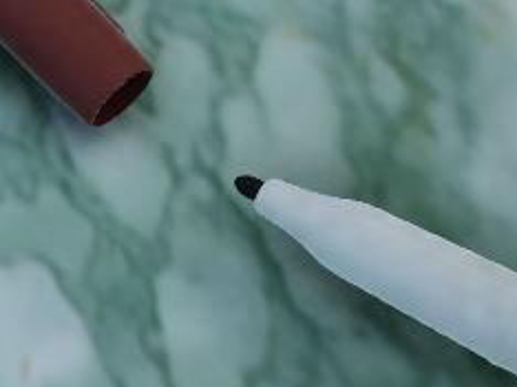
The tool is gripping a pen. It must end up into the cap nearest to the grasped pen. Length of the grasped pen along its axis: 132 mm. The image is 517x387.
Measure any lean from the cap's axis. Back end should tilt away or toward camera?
away

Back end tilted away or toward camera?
toward

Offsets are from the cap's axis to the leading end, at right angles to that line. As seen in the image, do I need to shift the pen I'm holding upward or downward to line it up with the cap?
downward

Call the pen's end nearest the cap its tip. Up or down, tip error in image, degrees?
Down 17°

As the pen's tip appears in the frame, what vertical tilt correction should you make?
Tip tilted up

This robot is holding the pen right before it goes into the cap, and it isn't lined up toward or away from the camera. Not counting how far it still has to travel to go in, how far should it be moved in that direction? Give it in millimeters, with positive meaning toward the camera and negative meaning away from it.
-1.7 mm

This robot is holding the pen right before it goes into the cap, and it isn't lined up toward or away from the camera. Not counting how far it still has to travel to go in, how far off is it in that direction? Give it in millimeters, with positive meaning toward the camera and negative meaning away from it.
+1.7 mm

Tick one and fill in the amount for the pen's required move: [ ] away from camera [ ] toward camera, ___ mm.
Away from camera, 1.7 mm
